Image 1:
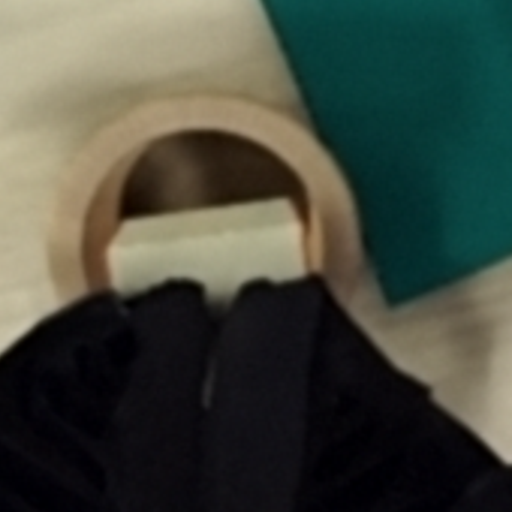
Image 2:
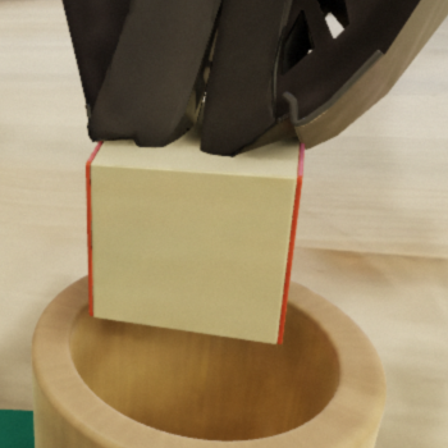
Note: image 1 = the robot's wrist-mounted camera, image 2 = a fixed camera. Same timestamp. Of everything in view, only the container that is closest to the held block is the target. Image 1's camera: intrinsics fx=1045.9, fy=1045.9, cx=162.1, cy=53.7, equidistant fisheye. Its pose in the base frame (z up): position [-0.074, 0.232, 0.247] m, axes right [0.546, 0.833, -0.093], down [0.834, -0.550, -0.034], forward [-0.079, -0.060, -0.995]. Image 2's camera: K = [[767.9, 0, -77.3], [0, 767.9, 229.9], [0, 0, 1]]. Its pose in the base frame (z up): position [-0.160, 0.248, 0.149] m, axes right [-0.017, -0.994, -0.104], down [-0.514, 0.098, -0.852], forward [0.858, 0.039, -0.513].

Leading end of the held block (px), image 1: (217, 289)
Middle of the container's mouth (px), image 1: (202, 249)
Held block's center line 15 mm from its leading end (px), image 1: (217, 309)
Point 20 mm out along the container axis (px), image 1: (195, 268)
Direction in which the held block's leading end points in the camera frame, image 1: [0.06, 0.01, 1.00]
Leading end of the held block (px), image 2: (192, 283)
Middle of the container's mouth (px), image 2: (198, 344)
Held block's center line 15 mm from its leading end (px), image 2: (196, 209)
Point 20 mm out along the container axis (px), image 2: (207, 248)
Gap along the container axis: 8 mm
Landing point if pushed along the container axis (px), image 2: (189, 321)
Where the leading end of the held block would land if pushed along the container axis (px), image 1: (219, 280)
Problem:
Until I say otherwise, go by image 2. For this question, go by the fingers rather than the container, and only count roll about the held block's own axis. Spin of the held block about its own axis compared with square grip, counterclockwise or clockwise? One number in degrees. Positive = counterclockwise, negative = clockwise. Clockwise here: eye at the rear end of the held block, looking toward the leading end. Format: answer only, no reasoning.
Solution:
+10
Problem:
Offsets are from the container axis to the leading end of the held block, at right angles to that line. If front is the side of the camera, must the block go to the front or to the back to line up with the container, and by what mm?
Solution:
To the front, 6 mm.
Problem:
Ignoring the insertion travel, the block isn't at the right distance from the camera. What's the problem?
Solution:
It's too far from the camera.
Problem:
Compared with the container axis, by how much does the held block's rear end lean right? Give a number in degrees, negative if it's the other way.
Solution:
-2
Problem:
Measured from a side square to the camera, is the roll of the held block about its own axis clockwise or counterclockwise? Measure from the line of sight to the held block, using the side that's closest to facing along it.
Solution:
Clockwise
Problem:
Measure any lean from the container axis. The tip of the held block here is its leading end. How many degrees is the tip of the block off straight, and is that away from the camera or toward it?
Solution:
2°, toward the camera
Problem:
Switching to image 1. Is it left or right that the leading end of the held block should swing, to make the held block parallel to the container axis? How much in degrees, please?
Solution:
2 deg right
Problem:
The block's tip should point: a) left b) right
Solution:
b
